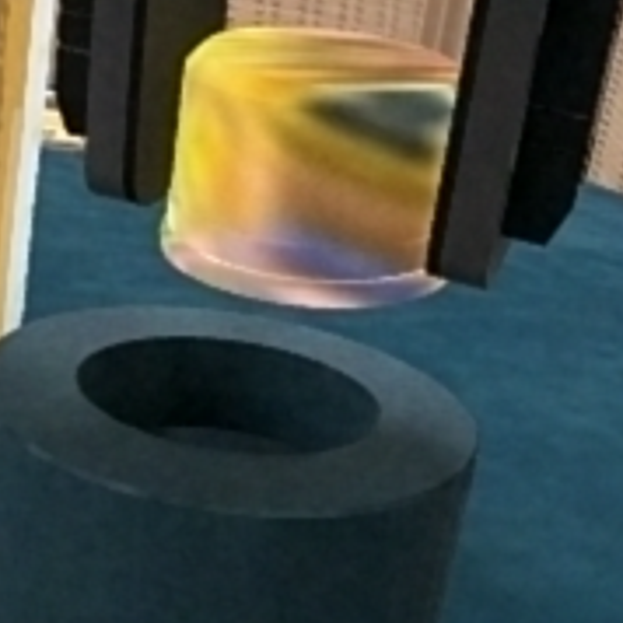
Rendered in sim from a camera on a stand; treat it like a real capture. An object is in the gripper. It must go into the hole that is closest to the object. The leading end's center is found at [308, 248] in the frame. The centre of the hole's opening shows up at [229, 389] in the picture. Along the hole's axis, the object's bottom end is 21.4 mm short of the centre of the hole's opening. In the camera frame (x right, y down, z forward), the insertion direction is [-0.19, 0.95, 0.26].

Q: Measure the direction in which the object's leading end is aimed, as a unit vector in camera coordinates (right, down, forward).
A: [-0.15, 0.90, 0.40]

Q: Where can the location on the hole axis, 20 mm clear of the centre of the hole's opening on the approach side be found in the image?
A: [251, 239]

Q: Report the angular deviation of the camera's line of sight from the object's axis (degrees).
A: 67 degrees

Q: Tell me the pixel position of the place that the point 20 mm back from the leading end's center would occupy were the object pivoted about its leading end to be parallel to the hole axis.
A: [337, 83]

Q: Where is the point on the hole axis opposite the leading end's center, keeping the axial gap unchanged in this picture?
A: [253, 229]

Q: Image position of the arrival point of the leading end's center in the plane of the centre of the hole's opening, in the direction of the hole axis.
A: [281, 412]

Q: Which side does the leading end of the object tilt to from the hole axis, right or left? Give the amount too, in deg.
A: Right, 3 degrees

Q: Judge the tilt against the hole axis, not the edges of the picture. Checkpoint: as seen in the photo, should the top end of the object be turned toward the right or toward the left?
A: right

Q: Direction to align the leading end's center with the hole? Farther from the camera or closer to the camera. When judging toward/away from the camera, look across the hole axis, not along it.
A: Farther

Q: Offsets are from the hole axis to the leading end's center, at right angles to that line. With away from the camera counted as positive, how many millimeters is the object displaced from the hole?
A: -5 mm

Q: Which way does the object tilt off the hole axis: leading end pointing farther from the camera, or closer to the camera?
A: Farther

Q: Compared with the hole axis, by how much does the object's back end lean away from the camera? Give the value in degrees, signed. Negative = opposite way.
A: -9
